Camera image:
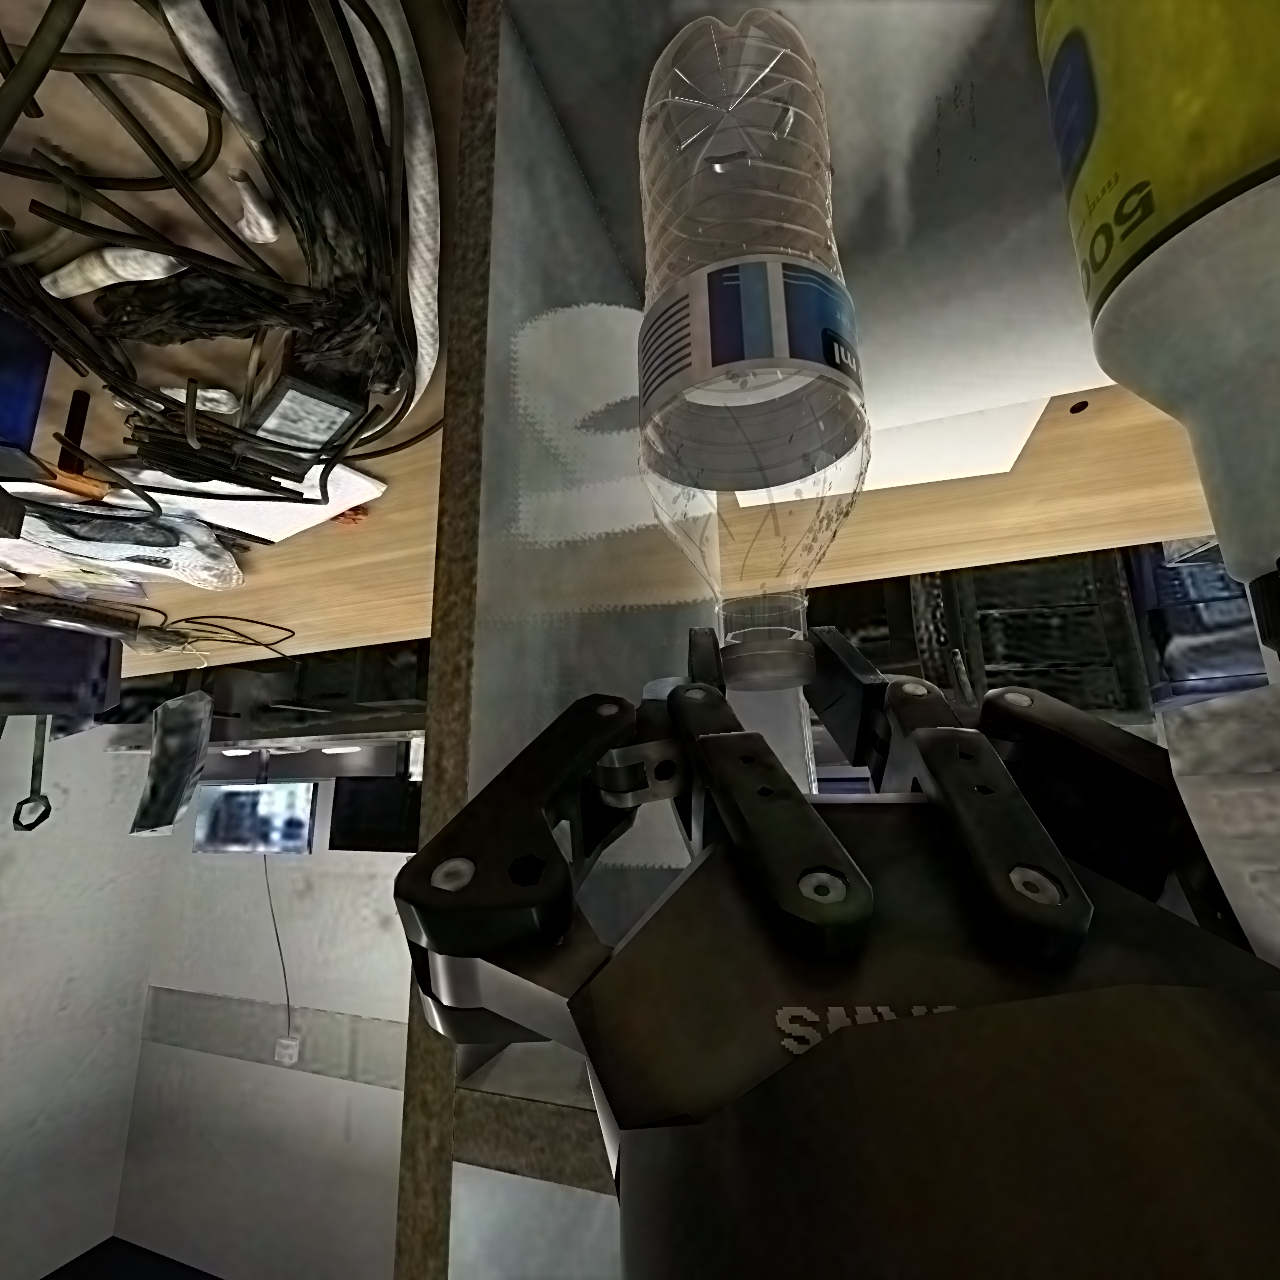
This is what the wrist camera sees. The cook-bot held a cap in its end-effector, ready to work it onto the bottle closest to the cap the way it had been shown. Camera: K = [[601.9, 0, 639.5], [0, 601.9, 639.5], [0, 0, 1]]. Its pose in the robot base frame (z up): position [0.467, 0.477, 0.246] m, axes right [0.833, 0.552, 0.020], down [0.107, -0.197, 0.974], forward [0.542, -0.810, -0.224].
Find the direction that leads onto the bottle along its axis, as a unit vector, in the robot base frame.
[0.00, 0.00, -1.00]
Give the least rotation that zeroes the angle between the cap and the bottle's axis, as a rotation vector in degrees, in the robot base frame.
[1, 0, 0]
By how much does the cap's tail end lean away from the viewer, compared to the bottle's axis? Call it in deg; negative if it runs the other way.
-1
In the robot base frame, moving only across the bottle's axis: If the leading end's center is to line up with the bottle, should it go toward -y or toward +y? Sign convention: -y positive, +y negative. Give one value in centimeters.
0.11
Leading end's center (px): (763, 650)
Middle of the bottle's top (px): (762, 635)
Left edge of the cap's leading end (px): (715, 653)
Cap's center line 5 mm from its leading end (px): (765, 668)
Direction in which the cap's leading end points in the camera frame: [-0.03, -0.97, 0.24]
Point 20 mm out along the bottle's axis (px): (767, 708)
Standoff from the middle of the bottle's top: 0.43 cm
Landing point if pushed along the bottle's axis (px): (762, 634)
